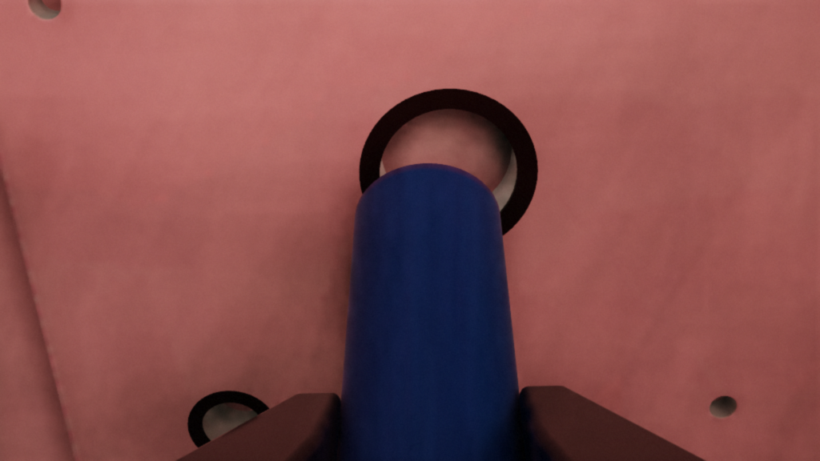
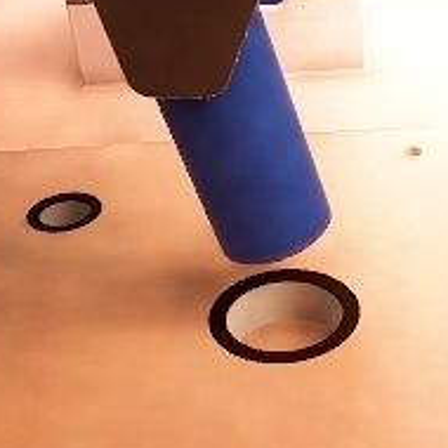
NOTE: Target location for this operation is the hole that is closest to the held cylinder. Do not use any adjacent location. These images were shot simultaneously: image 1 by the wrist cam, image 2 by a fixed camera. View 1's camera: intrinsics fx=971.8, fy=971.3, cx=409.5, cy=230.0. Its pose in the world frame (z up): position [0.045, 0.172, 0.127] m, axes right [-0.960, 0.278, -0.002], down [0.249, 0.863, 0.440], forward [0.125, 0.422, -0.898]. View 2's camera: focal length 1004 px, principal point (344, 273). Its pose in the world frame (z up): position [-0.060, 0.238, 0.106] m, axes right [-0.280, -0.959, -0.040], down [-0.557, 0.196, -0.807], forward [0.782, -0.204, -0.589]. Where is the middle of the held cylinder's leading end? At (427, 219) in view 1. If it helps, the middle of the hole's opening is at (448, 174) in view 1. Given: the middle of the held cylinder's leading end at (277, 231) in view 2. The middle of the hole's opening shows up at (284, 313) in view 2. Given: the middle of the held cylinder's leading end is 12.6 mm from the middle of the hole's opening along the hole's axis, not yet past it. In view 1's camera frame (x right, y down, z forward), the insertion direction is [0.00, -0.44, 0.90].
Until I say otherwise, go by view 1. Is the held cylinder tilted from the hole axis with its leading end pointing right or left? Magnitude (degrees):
1 degree right
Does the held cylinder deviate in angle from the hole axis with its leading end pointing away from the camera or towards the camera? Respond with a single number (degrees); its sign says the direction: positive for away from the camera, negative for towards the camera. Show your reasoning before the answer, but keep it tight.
Leading end at (427, 219)
30 mm back along its center line: (430, 432)
If it were straight, that would be at (432, 370)
The difference has a component of 67.9 px away from the camera
At about 9.4 px/mm, that's 67.9 / 9.4 = 7.2 mm
Its tail end leans asin(7.2 / 30) = 14° that way, so its leading end points towards the camera
Answer: -14
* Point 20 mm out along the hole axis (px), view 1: (454, 247)
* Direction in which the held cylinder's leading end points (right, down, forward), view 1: [0.00, -0.64, 0.77]
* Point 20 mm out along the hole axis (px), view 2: (273, 196)
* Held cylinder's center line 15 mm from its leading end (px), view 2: (241, 140)
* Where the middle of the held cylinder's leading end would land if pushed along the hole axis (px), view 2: (283, 301)
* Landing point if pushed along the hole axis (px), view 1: (426, 176)
